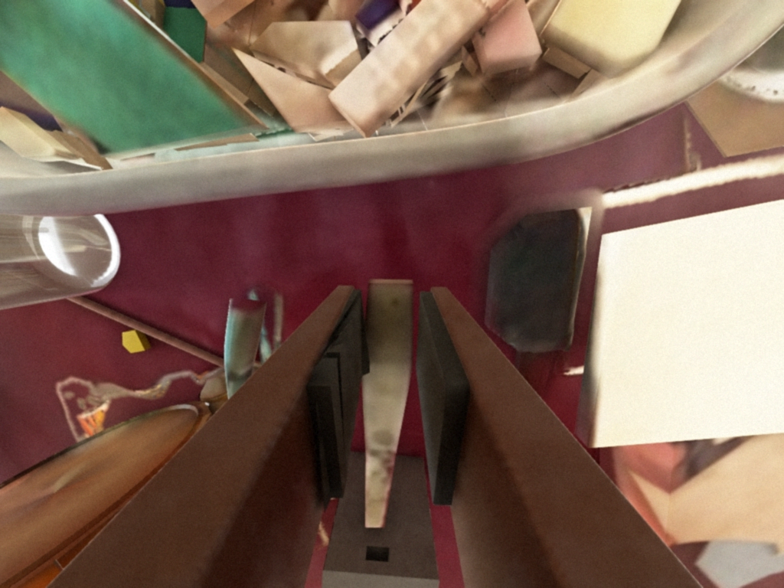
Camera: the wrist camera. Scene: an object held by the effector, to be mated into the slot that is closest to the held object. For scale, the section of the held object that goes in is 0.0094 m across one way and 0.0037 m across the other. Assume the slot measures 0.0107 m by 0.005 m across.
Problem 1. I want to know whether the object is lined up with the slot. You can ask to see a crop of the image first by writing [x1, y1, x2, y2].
[280, 438, 430, 588]
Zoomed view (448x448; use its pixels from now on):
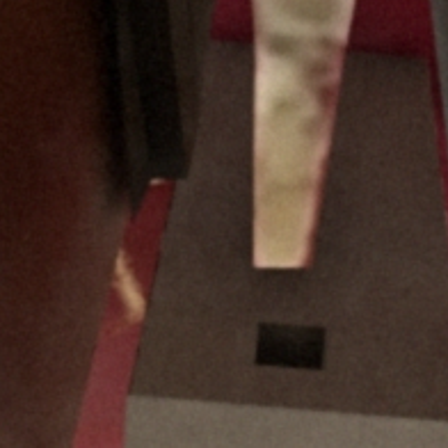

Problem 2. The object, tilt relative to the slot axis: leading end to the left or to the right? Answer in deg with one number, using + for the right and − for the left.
1

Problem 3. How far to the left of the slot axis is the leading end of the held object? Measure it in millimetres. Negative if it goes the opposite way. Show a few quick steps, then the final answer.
Leading end at (283, 251), slot at (291, 345)
Gap along the axis ≈ 14.4 mm
Pushed straight in, it lands at (276, 321)
Its miss has a component of 17.3 px to the left
Scale that way ≈ 6.42 px/mm
Offset = 17.3 / 6.42 = 2.7 mm
Answer: 2.7

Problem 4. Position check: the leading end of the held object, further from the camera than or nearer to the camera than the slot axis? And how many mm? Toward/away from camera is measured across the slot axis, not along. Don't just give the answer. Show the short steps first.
Leading end at (283, 251), slot at (291, 345)
Gap along the axis ≈ 14.4 mm
Pushed straight in, it lands at (276, 321)
Its miss has a component of 21.8 px further from the camera
Scale that way ≈ 8.31 px/mm
Offset = 21.8 / 8.31 = 2.6 mm
Answer: further, 2.6 mm

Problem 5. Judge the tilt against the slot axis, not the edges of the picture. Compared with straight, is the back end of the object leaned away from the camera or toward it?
Toward the camera

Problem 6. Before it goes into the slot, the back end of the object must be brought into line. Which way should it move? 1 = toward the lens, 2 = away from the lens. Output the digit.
2

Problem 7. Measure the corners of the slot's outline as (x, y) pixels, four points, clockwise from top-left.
(258, 321), (326, 327), (325, 370), (254, 364)

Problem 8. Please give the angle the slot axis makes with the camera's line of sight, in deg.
29°

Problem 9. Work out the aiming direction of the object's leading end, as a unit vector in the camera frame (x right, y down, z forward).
[-0.06, 0.94, 0.35]

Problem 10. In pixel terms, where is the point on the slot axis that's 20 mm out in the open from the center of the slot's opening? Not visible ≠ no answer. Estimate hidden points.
(301, 246)

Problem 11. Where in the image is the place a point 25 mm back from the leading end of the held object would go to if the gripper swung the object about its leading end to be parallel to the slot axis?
(296, 121)
